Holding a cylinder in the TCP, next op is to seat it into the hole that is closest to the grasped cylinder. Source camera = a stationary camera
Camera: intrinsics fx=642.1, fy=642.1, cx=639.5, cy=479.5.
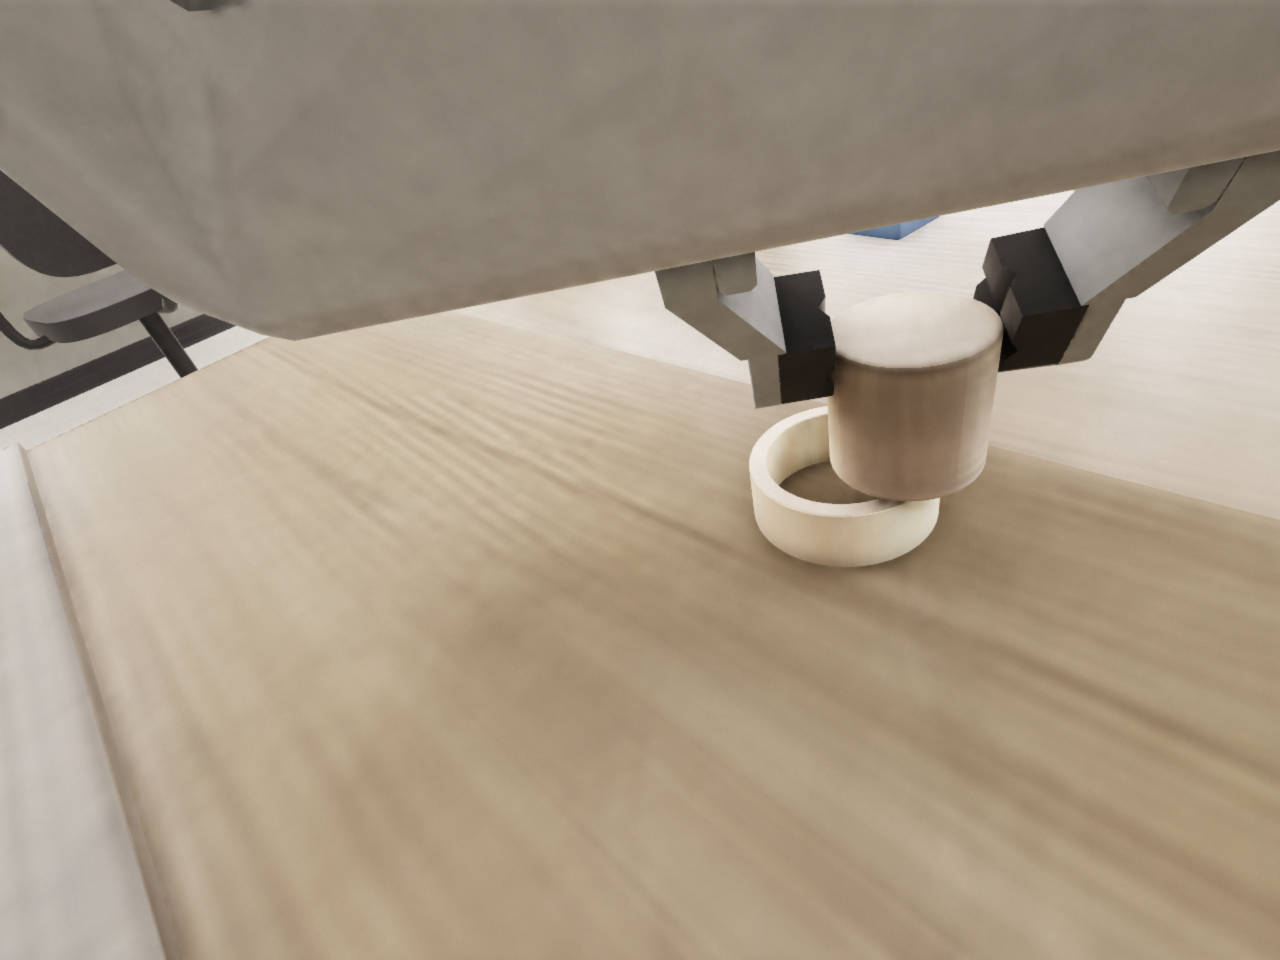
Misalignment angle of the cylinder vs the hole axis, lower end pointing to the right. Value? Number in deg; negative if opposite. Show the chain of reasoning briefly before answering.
Lower end at (904, 456)
20 mm back along its center line: (908, 370)
If it were straight, that would be at (908, 369)
The difference has a component of 0.5 px to the left
At about 5.86 px/mm, that's 0.5 / 5.86 = 0.1 mm
Its top leans asin(0.1 / 20) = 0° that way
So: 0
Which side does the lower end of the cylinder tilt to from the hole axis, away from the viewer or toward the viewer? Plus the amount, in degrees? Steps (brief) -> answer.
If it were straight, the cylinder would be seen about 53° from end-on
It's seen about 53° from end-on
Its top leans 53 - 53 = 0°
So: 0°
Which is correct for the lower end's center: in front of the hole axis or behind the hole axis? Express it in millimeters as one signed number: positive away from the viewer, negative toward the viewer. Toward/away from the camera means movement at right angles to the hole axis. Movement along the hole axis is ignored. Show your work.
Lower end at (904, 456), hole at (841, 454)
Gap along the axis ≈ 3.0 mm
Pushed straight in, it lands at (904, 467)
Its miss has a component of 13.4 px toward the viewer
Scale that way ≈ 2.86 px/mm
Offset = 13.4 / 2.86 = 4.7 mm
So: -4.7
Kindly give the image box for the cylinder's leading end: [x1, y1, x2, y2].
[830, 415, 985, 503]
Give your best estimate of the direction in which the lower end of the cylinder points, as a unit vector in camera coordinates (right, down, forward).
[0.21, 0.77, 0.60]
